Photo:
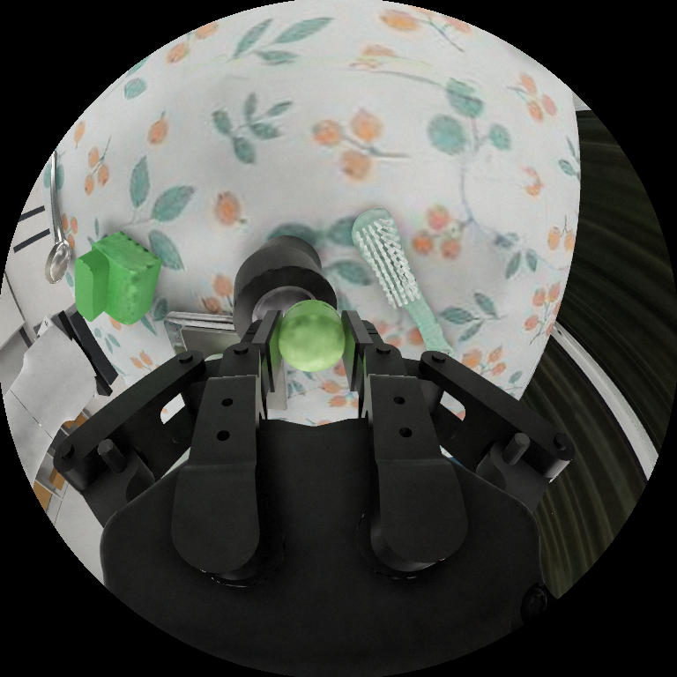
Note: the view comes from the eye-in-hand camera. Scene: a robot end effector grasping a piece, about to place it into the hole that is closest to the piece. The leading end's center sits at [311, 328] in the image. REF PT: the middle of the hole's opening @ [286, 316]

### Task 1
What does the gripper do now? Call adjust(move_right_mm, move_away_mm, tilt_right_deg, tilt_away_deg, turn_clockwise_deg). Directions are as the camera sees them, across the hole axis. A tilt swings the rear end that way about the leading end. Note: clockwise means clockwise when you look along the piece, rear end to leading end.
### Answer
adjust(-10.1, -2.8, 11, 15, 0)
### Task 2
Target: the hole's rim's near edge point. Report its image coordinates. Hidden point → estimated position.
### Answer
[276, 291]
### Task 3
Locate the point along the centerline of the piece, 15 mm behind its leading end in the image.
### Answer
[312, 343]
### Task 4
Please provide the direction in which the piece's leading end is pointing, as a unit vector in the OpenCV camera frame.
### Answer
[-0.11, -0.48, 0.87]
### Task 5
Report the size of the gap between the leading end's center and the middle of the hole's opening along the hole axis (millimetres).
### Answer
12.8 mm
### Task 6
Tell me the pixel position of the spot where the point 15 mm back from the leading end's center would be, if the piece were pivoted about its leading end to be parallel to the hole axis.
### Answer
[320, 348]
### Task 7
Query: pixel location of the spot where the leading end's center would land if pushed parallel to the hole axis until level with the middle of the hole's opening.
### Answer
[305, 314]
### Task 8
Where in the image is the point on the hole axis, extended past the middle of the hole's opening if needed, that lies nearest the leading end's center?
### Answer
[291, 331]
